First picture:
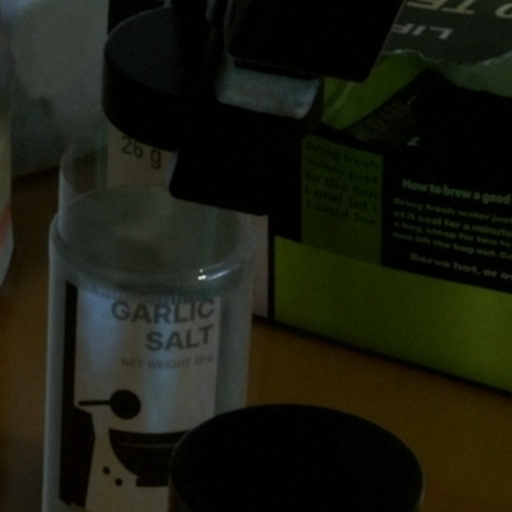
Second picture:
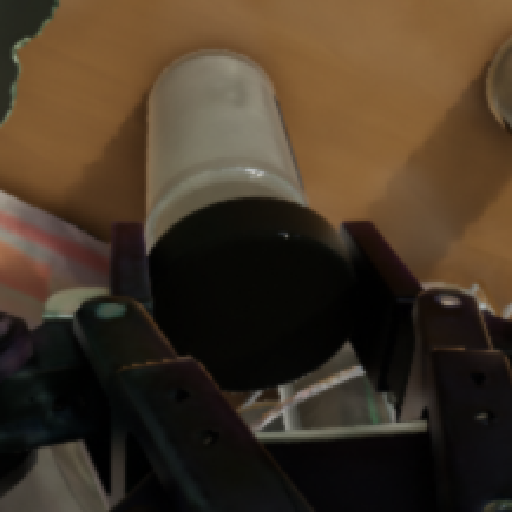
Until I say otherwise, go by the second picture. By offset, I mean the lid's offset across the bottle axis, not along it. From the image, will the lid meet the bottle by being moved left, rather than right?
Yes
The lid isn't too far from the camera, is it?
No, it isn't.
